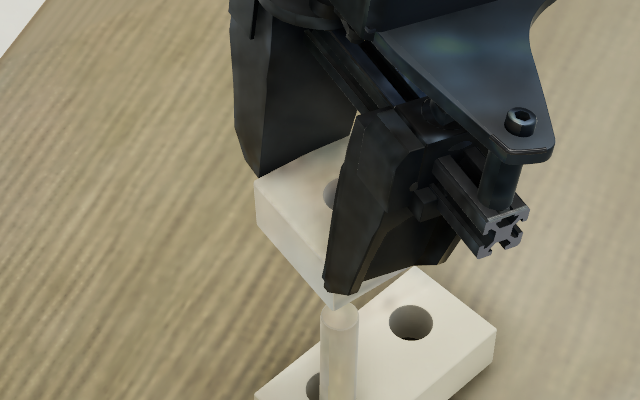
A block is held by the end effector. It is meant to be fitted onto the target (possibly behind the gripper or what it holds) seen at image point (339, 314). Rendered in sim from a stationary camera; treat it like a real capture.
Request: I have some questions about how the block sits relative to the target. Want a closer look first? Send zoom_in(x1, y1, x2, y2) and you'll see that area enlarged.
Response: zoom_in(160, 70, 460, 370)
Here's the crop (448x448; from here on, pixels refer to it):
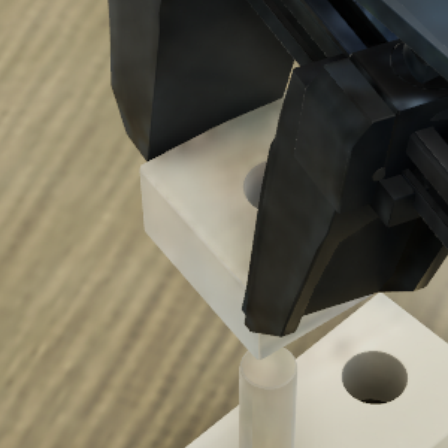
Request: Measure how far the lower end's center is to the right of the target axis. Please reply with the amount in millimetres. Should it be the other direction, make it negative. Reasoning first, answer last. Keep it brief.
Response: Lower end at (280, 250), target at (268, 365)
Gap along the axis ≈ 32.3 mm
Pushed straight on, it lands at (276, 380)
Its miss has a component of 8.7 px right
Scale that way ≈ 6.34 px/mm
Offset = 8.7 / 6.34 = 1.4 mm
Final answer: 1.4
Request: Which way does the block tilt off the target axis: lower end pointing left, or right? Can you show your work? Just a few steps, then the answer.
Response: Lower end at (280, 250)
10 mm back along its center line: (279, 207)
If it were straight, that would be at (282, 207)
The difference has a component of 2.3 px left
At about 6.89 px/mm, that's 2.3 / 6.89 = 0.3 mm
Its upper end leans asin(0.3 / 10) = 2° that way, so its lower end points right
Final answer: Right
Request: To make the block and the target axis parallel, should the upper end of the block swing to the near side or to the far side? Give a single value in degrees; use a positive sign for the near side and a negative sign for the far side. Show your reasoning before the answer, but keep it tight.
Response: Lower end at (280, 250)
10 mm back along its center line: (279, 207)
If it were straight, that would be at (282, 207)
The difference has a component of 0.4 px to the near side
At about 5.27 px/mm, that's 0.4 / 5.27 = 0.1 mm
Its upper end leans asin(0.1 / 10) = 1° that way, so its lower end points to the far side
Final answer: -1
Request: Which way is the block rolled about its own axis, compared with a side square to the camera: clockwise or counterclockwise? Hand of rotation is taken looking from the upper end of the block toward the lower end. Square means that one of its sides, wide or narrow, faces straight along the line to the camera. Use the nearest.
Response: Counterclockwise
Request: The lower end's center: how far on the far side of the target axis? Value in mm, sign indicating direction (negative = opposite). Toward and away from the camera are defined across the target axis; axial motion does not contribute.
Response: -2.8
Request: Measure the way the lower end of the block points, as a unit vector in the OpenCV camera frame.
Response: [0.03, 0.64, 0.77]
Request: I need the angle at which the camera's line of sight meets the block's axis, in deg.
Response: 39 degrees
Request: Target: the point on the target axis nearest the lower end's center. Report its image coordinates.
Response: (272, 235)
